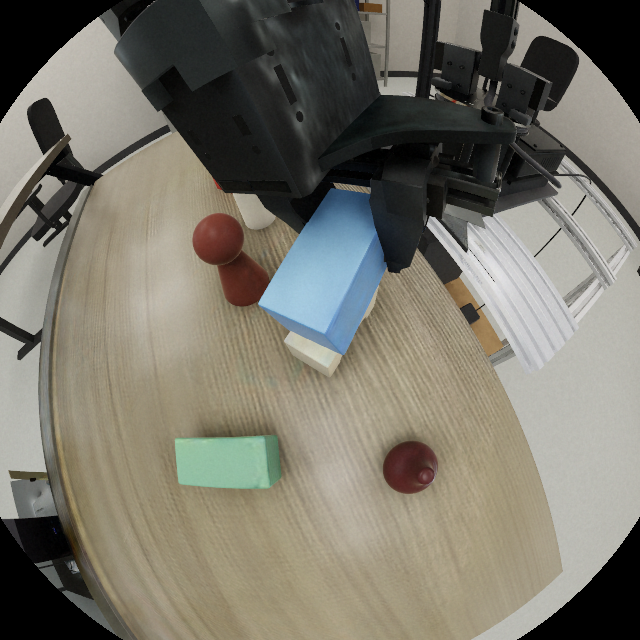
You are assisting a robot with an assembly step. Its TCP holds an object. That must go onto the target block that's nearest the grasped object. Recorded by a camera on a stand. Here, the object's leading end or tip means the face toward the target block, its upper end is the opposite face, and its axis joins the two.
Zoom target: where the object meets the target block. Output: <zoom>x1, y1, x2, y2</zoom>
<zoom>230, 190, 460, 420</zoom>
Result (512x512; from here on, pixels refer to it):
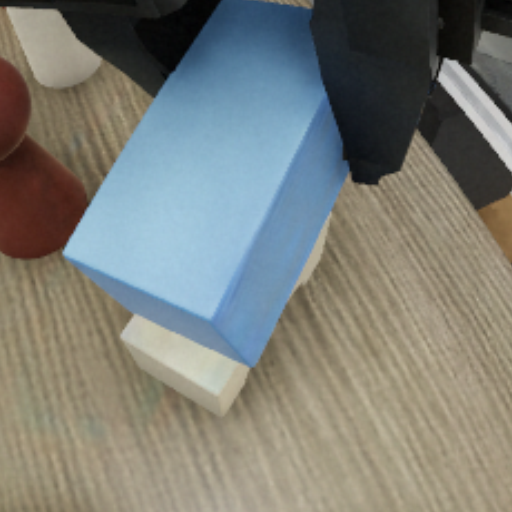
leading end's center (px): (256, 209)
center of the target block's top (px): (230, 269)
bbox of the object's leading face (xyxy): [128, 85, 375, 370]
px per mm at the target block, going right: 3.9
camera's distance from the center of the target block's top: 14.9 cm
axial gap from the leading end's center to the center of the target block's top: 36 mm
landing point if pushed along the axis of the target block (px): (254, 281)

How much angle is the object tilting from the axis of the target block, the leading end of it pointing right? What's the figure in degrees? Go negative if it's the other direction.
13.7

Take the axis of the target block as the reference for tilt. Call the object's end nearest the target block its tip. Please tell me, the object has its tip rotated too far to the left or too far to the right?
Too far to the right.

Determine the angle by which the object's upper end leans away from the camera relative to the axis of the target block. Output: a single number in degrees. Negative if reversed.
-1.5

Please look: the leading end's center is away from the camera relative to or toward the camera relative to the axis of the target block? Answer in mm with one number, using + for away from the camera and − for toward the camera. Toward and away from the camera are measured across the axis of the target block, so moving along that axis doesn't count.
-4

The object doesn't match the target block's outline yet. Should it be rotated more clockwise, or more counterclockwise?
It should be rotated more clockwise.
